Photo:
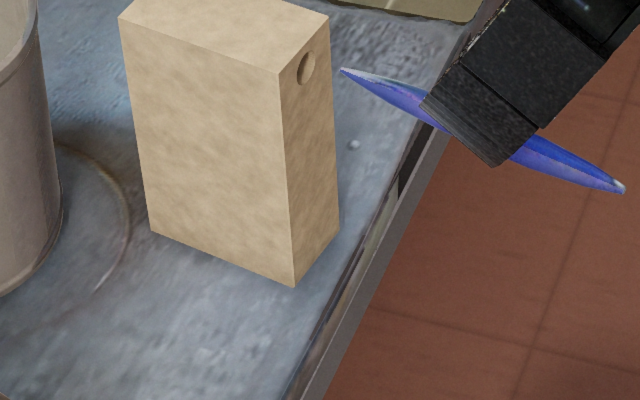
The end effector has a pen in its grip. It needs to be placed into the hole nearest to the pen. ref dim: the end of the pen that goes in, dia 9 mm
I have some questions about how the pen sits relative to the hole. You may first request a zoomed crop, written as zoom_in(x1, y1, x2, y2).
zoom_in(270, 0, 470, 200)
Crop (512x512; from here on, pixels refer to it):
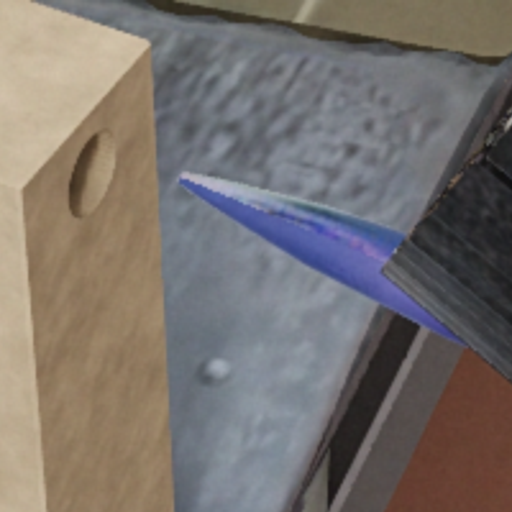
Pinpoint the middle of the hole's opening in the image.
[92, 173]
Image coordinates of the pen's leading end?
[180, 177]
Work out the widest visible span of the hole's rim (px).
94
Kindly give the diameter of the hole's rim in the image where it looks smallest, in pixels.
39
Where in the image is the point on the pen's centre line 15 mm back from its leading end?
[302, 229]
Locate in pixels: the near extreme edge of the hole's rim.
[73, 167]
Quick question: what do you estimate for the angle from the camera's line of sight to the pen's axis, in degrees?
73
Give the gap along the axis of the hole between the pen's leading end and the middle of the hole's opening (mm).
10.5
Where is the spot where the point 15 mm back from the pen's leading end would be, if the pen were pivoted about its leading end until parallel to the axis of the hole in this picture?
[300, 219]
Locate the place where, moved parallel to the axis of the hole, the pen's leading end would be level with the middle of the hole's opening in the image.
[97, 148]
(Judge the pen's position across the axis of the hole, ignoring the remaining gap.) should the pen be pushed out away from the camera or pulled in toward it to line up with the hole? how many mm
pushed out away from the camera, 1.0 mm
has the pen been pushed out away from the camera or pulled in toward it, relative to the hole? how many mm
pulled in toward the camera, 1.0 mm
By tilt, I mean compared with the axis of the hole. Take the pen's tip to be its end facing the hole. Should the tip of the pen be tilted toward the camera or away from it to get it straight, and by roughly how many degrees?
Away from the camera, 7°
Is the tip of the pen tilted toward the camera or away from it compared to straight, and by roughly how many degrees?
Toward the camera, 7°
